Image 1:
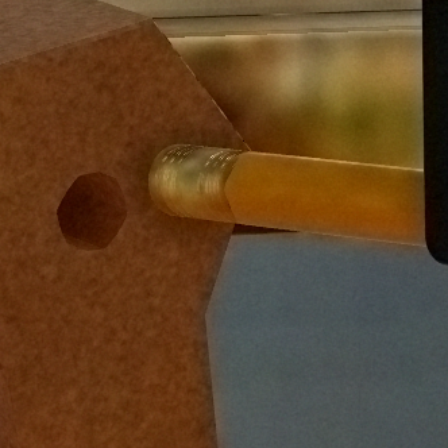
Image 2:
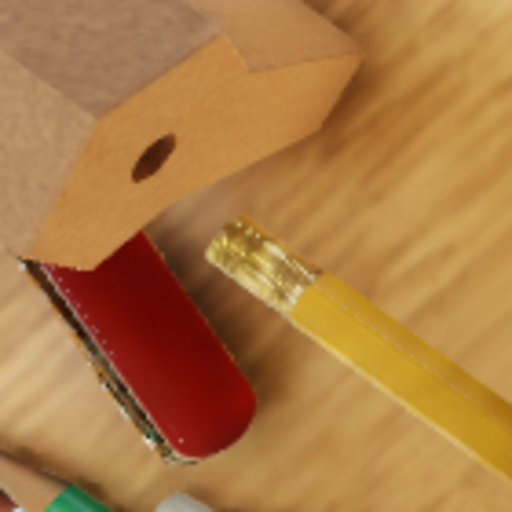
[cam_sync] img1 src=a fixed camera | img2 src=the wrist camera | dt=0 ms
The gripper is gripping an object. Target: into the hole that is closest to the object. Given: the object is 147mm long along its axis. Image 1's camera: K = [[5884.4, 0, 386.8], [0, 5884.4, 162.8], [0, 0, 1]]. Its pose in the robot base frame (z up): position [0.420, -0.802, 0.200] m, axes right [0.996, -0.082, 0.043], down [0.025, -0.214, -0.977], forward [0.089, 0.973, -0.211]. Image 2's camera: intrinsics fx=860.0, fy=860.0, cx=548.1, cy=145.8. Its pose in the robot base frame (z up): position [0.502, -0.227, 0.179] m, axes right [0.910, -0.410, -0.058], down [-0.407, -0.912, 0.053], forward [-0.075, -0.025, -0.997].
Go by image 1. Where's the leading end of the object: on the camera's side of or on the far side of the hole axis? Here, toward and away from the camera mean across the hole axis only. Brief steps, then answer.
Image 1: leading end at (177, 178), hole at (92, 211)
Image 2: leading end at (227, 236), hole at (154, 158)
Let g be the gap along the axis, d the offset away from image 1's camera, and s the offset downward in image 1
s ≈ -6.3 mm
In image 1 it looks 6.8 mm out along the axis: 0.57 g + 0.82 d + 0.01 s = 6.8
In image 2 it looks 12.9 mm out along the axis: 0.94 g + 0.01 d + 0.35 s = 12.9
Solving: g = 16.1 mm, d = -2.8 mm
=> Camera's side

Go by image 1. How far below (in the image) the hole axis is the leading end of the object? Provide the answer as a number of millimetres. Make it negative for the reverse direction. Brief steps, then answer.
Leading end at (177, 178), hole at (92, 211)
Gap along the axis ≈ 16.1 mm
Pushed straight in, it lands at (92, 147)
Its miss has a component of 60.7 px up in the image
Scale that way ≈ 9.7 px/mm
Offset = 60.7 / 9.7 = 6.3 mm
=> -6.3

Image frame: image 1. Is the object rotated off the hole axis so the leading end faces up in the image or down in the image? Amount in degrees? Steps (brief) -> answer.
Leading end at (177, 178)
30 mm back along its center line: (358, 198)
If it were straight, that would be at (346, 240)
The difference has a component of 42.7 px up in the image
At about 10.34 px/mm, that's 42.7 / 10.34 = 4.1 mm
Its rear end leans asin(4.1 / 30) = 8° that way, so its leading end points down in the image
=> Down, 8°
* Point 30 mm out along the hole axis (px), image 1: (253, 273)
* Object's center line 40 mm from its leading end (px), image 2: (482, 423)
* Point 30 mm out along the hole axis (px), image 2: (332, 287)
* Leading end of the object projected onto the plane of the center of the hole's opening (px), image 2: (125, 163)

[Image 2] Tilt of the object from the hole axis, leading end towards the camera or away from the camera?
Away

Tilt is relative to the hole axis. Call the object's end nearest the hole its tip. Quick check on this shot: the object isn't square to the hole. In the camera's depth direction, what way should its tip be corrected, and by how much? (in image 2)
Toward the camera, 8°
